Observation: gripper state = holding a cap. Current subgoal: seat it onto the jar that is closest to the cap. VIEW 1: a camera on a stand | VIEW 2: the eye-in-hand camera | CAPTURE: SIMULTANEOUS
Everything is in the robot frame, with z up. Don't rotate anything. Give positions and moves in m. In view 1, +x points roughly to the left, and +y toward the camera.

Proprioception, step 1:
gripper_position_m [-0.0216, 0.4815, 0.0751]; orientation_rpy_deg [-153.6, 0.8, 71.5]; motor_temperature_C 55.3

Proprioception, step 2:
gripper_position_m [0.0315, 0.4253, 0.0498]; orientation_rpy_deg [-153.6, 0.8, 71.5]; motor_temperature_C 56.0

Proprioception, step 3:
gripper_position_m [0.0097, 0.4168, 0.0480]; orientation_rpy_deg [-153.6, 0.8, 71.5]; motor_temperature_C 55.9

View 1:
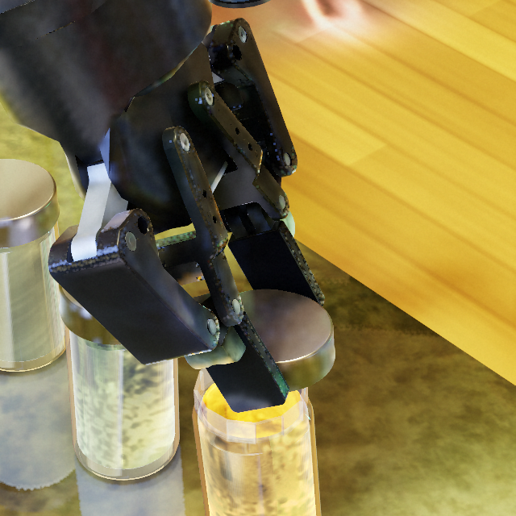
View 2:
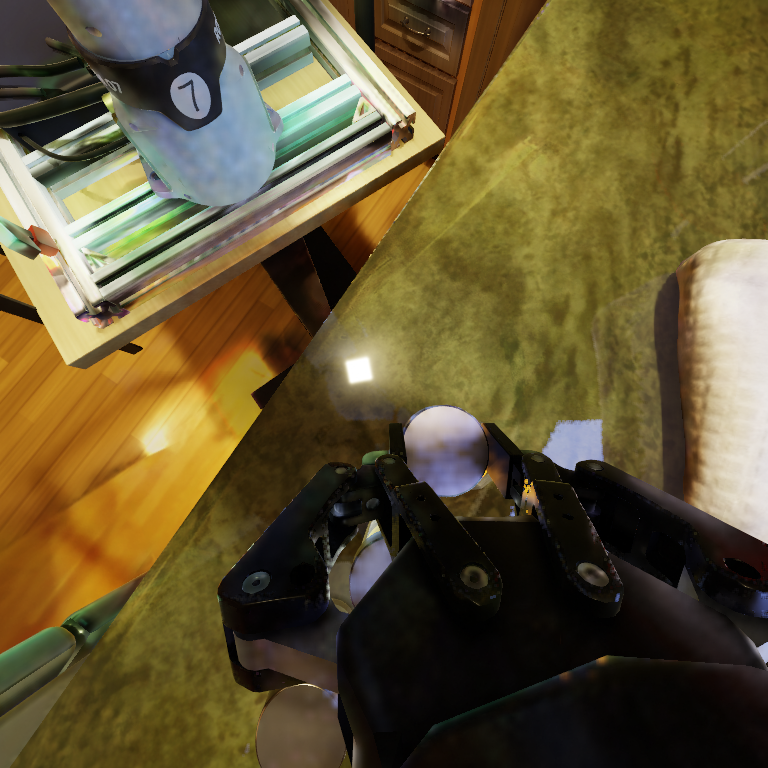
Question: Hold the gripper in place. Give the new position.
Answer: [0.0097, 0.4168, 0.0480]
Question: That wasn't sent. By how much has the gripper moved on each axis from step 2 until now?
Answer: [-0.0218, -0.0085, -0.0018]
